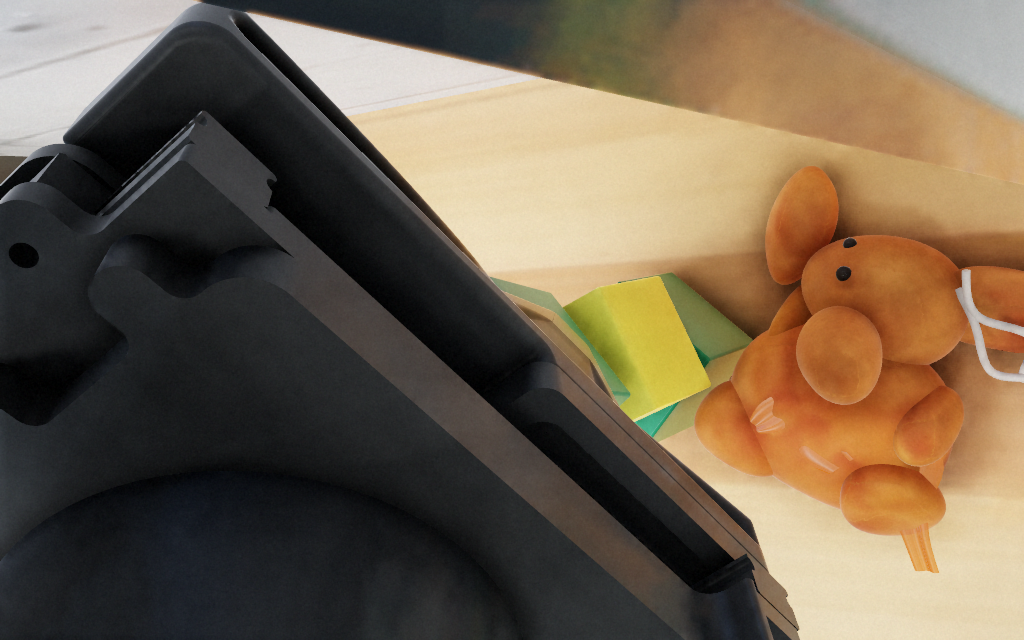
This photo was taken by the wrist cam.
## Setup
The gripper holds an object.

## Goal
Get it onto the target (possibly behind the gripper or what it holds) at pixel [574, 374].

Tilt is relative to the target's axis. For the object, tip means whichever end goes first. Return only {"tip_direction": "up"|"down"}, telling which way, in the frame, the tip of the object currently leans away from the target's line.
{"tip_direction": "down"}

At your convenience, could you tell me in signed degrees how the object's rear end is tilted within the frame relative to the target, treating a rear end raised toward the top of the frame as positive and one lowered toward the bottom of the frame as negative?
+10°

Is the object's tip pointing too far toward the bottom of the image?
Yes

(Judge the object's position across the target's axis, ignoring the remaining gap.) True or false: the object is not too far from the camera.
False

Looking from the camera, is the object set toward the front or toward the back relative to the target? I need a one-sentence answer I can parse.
It is set toward the back.

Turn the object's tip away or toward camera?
toward

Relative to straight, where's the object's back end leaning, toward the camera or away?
It's leaning toward the camera.

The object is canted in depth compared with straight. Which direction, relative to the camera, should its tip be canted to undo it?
Toward the camera

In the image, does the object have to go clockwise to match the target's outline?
Yes.

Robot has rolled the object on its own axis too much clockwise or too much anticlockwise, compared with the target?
anticlockwise
